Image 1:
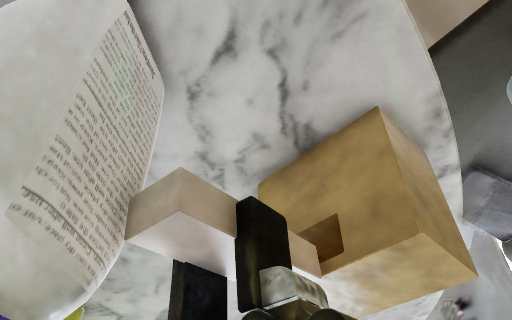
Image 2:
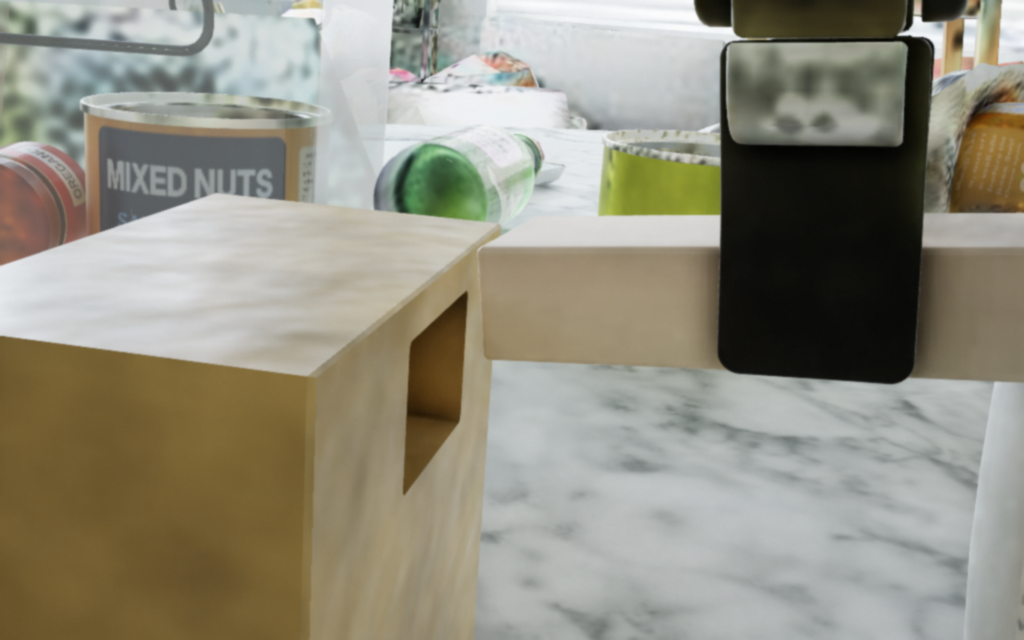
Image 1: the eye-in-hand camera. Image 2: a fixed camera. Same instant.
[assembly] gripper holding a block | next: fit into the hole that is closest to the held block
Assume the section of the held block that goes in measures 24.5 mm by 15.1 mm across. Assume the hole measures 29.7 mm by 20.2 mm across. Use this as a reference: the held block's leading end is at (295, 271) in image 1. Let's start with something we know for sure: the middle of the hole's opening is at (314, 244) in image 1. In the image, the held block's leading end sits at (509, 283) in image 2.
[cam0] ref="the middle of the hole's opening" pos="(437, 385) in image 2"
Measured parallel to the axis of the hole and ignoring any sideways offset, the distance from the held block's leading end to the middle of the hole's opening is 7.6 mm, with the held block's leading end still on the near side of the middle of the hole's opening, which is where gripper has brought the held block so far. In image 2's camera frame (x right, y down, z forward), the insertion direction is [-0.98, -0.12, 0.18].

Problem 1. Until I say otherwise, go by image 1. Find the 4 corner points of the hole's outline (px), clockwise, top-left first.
(288, 238), (337, 212), (344, 252), (291, 276)

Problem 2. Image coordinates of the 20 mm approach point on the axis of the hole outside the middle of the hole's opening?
(284, 227)

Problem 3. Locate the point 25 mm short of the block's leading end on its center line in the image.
(258, 254)

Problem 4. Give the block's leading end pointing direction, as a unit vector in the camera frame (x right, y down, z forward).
[0.62, 0.45, 0.64]

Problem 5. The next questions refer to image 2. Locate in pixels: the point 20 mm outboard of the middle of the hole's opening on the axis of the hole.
(584, 405)

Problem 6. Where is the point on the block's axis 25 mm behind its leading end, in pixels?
(693, 286)

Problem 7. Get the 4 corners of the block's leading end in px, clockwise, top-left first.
(474, 247), (533, 215), (538, 315), (481, 361)

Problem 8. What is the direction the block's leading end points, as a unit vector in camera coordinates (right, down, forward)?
[-0.95, -0.03, 0.32]

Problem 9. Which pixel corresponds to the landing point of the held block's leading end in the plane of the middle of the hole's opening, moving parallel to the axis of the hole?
(454, 277)

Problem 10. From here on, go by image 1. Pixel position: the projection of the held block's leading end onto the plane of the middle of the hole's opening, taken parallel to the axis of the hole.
(306, 277)

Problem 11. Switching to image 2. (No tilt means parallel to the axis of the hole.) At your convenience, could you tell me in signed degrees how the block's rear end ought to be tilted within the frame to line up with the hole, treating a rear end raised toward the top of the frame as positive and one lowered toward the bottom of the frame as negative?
-5°

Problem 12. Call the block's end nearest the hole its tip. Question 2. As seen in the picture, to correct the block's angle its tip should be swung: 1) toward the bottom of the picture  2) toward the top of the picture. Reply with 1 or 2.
2

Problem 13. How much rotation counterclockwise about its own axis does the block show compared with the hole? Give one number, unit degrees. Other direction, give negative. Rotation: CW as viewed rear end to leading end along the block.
0

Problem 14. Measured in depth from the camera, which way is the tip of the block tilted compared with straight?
Away from the camera

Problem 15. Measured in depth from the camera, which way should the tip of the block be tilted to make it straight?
Toward the camera

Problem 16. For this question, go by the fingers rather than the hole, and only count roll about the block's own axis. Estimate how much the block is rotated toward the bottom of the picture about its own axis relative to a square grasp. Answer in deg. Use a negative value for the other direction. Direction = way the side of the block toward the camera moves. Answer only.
1

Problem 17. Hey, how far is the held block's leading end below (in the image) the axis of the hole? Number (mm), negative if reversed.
-14.8

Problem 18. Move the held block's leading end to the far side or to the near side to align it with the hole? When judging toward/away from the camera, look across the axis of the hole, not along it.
Near side

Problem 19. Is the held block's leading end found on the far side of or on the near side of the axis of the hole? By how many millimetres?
1.9 mm to the far side

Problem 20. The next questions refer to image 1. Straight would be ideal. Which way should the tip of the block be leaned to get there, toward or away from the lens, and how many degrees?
Toward the lens, 10°

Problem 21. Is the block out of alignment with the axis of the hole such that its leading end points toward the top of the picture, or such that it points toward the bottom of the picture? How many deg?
1° up
